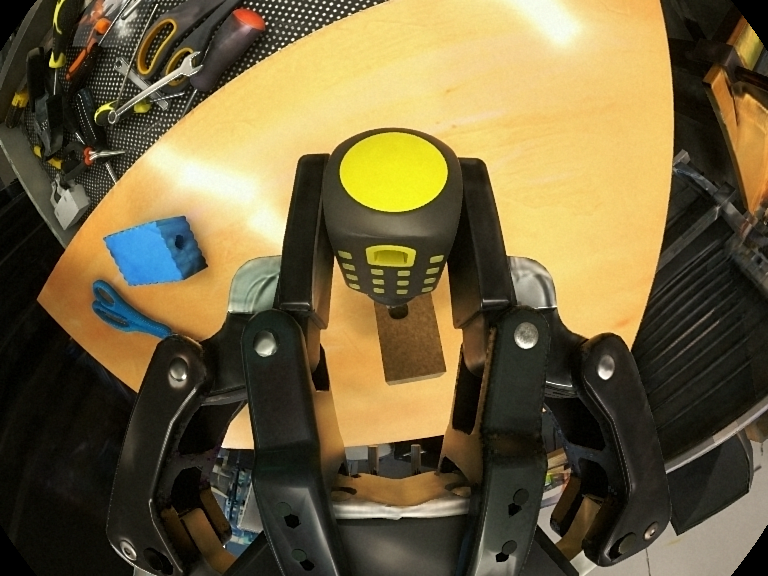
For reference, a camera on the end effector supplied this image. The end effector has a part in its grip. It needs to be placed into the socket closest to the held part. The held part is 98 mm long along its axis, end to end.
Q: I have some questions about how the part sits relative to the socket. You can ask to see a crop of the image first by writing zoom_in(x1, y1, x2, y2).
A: zoom_in(340, 270, 440, 370)
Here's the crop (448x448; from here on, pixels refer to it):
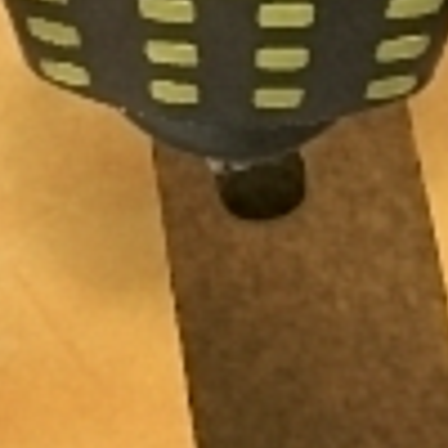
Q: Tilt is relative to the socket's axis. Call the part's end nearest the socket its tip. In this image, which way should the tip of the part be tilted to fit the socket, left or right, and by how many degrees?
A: Right, 3 degrees
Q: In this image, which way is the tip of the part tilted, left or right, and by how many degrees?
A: Left, 3 degrees
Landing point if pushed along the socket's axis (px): [240, 227]
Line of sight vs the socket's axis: 17°
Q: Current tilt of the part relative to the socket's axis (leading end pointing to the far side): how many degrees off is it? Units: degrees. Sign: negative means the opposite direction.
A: 2
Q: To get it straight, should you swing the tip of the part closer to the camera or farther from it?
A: closer
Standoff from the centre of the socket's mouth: 26.7 mm
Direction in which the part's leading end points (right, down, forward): [0.01, 0.33, 0.94]
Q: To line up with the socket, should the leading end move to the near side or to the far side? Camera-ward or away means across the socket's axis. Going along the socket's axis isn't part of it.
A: Far side
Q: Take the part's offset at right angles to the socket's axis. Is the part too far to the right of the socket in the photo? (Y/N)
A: N
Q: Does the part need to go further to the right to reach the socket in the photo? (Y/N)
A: Y
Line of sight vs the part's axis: 16°
